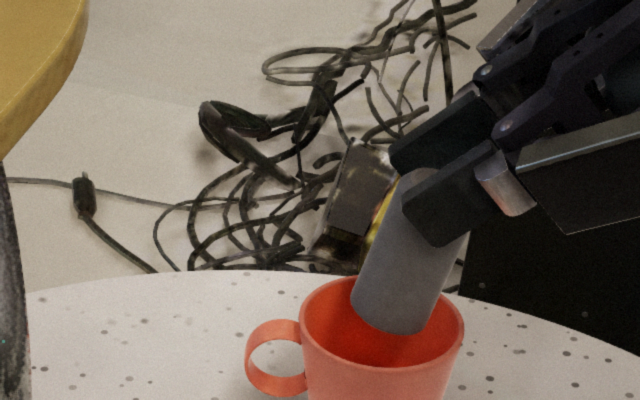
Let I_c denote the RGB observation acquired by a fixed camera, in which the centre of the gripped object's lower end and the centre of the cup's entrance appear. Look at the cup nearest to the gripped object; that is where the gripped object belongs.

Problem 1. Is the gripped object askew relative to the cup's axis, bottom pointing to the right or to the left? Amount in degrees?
Left, 15 degrees
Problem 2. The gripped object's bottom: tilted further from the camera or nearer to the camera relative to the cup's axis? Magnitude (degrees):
Nearer, 2 degrees
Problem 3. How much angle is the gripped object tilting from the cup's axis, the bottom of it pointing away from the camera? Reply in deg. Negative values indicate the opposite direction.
-2
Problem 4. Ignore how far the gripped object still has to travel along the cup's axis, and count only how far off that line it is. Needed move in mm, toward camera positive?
-1.8 mm
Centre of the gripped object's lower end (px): (386, 313)
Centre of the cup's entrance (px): (381, 320)
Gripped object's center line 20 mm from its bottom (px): (406, 267)
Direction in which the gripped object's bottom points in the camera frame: [-0.33, 0.81, 0.48]
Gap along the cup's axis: 4.2 mm
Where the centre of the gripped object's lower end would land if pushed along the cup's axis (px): (385, 323)
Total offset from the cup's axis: 2.3 mm
